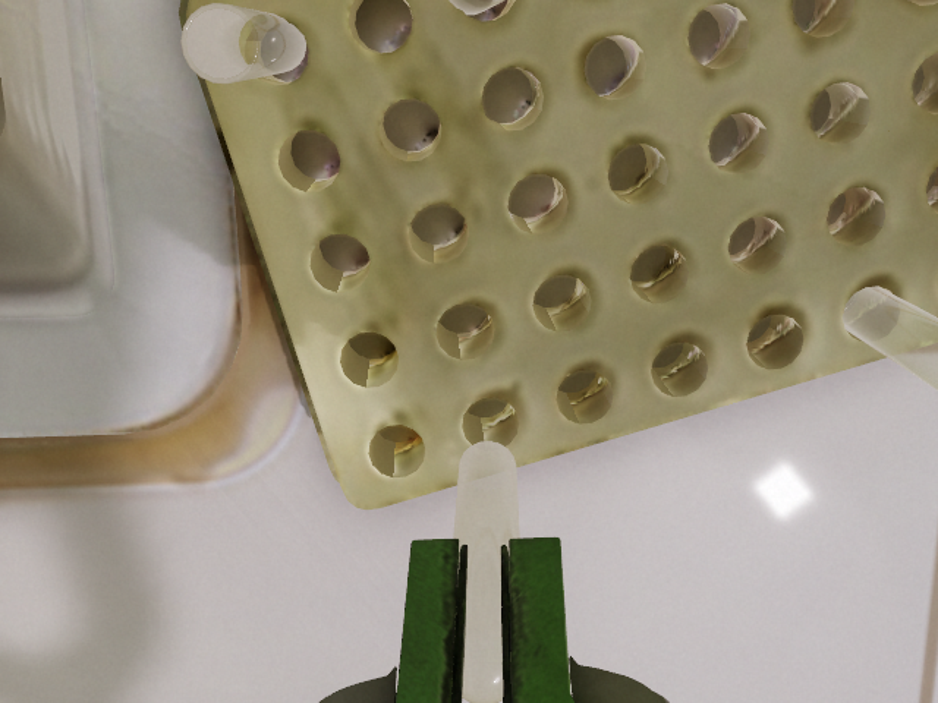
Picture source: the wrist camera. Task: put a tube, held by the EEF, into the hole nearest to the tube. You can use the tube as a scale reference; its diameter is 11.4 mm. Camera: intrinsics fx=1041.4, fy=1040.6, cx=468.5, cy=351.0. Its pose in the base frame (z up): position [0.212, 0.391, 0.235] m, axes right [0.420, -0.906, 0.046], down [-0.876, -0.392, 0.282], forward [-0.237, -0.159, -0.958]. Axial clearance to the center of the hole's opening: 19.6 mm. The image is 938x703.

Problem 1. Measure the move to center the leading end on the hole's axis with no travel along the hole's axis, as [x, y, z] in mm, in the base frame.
[2.2, -1.0, 0.0]
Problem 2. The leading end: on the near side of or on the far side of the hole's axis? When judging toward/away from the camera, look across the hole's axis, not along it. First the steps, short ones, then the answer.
Leading end at x=487, y=466, hole at x=490, y=424
Gap along the axis ≈ 19.6 mm
Pushed straight in, it lands at x=481, y=431
Its miss has a component of 5.4 px to the far side
Scale that way ≈ 4.34 px/mm
Offset = 5.4 / 4.34 = 1.2 mm
Final answer: Far side
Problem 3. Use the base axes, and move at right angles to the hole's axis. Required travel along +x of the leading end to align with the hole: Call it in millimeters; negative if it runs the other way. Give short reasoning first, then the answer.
Move right ≈ 2.1 mm, along [0.57, -0.82, 0.00]
Move to the far side ≈ -1.2 mm, along [-0.82, -0.57, 0.00]
x: 2.1 × 0.57 + -1.2 × -0.82 = 2.2 mm
Final answer: 2.2
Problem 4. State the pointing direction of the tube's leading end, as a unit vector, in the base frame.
[0.04, -0.06, -1.00]
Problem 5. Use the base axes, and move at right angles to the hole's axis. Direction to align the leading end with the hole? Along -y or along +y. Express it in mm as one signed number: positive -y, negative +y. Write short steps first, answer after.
Move right ≈ 2.1 mm, along [0.57, -0.82, 0.00]
Move to the far side ≈ -1.2 mm, along [-0.82, -0.57, 0.00]
y: 2.1 × -0.82 + -1.2 × -0.57 = -1.0 mm
Final answer: 1.0
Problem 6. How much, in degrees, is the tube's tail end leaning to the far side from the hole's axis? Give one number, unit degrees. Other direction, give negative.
0
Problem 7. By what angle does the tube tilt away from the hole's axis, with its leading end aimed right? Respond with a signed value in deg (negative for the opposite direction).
4
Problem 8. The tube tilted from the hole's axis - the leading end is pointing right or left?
Right
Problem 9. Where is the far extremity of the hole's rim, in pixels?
x=495, y=450
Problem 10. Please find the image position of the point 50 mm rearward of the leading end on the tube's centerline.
x=485, y=599
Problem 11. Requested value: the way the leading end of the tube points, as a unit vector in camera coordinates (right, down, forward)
[0.02, -0.30, 0.95]
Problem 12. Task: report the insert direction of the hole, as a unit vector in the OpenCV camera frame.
[-0.05, -0.28, 0.96]
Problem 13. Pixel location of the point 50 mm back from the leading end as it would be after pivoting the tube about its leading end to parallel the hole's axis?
x=508, y=594
